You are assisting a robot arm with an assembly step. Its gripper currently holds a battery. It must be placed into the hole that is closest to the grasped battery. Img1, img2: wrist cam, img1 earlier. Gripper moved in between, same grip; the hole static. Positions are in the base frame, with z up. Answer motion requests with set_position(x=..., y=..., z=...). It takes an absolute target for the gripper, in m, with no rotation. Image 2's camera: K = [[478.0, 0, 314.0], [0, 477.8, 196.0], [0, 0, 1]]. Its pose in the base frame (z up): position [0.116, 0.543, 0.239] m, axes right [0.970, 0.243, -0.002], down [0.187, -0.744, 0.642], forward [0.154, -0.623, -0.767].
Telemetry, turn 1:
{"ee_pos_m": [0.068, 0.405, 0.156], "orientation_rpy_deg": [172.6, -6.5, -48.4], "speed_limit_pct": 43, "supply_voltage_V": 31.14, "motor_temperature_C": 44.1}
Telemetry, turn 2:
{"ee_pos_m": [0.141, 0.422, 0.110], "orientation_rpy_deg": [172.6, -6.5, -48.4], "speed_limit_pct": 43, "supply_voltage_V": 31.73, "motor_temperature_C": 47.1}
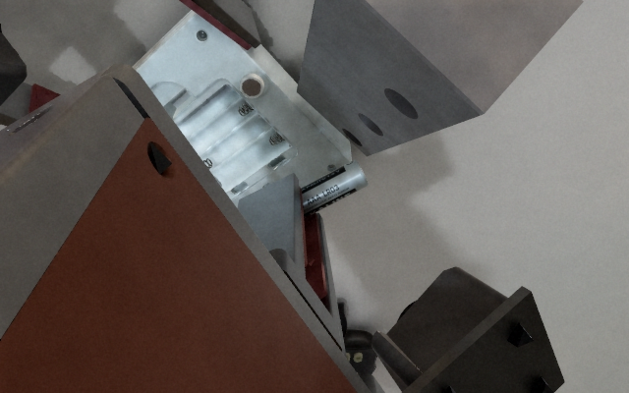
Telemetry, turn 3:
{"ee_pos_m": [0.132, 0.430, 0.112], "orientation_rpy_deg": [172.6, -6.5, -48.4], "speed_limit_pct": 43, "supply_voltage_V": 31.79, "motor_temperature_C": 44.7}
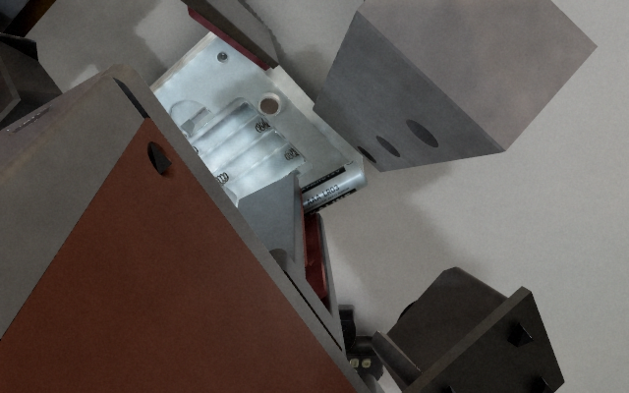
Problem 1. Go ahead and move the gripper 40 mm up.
set_position(x=0.132, y=0.430, z=0.152)
